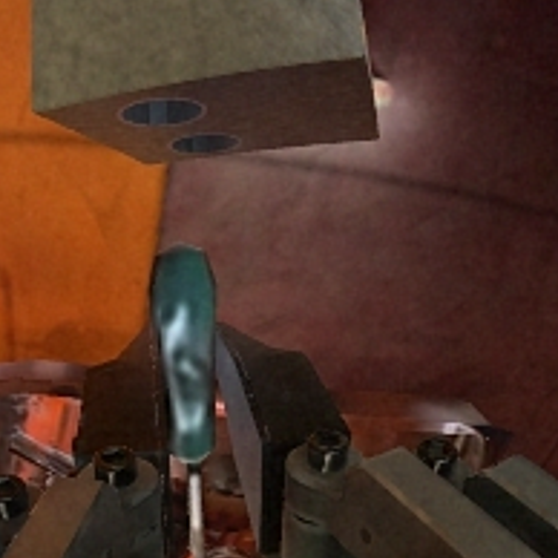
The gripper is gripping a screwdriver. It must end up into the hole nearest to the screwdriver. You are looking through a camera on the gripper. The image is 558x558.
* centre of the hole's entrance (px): [161, 113]
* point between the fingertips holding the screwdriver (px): [183, 334]
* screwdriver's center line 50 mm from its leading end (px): [193, 465]
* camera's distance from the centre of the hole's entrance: 13.3 cm
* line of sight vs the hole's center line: 72°
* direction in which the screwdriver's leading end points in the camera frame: [-0.07, -0.99, -0.15]
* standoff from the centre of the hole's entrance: 27.5 mm
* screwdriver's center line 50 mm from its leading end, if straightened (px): [190, 472]
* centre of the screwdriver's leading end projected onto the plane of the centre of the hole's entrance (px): [172, 117]

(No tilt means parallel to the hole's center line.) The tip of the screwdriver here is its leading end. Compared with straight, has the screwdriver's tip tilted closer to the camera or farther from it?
Closer to the camera.

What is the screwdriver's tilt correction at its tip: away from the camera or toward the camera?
The tip needs 5° away from the camera.

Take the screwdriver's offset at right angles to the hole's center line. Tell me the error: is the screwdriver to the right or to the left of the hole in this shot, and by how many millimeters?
To the right, 2.1 millimeters

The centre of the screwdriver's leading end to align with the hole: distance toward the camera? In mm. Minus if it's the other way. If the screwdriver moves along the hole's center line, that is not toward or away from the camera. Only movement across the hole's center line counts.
+3.7
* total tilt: 5°
